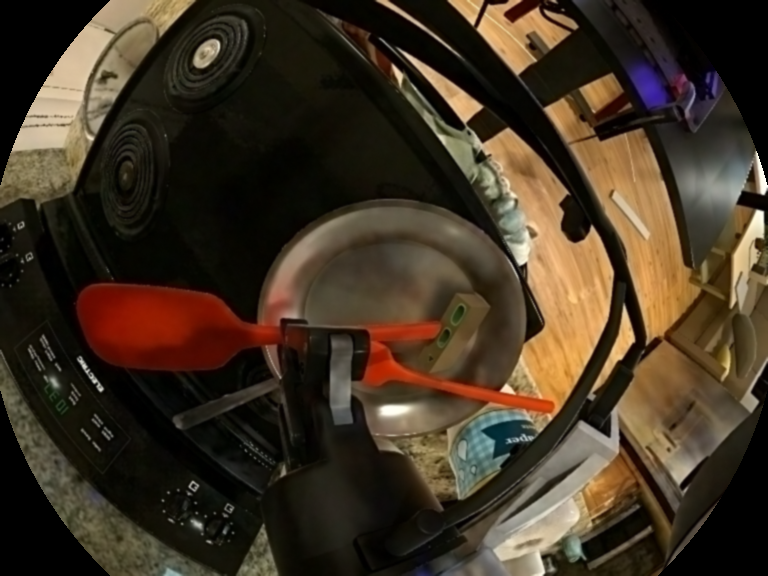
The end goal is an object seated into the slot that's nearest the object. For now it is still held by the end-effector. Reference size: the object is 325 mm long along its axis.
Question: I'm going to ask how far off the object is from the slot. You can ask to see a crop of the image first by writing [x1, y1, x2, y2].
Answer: [370, 280, 470, 380]
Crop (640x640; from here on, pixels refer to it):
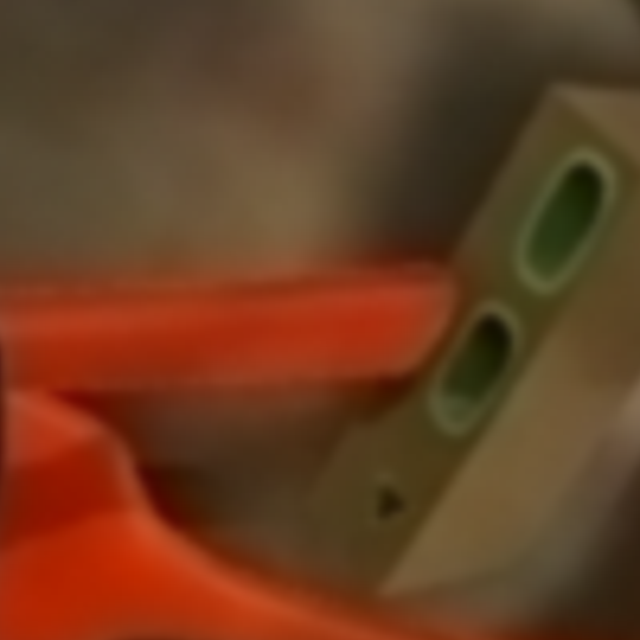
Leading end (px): [436, 317]

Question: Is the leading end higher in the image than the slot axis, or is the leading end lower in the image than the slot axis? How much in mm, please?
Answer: 9.2 mm higher

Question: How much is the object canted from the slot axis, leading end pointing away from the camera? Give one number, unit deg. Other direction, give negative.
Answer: -4

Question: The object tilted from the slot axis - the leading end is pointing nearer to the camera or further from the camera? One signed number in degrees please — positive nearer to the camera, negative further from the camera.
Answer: 4
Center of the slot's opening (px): [473, 369]
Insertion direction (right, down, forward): [0.79, 0.06, 0.61]
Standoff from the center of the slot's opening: 9.3 mm
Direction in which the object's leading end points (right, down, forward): [0.83, 0.05, 0.55]
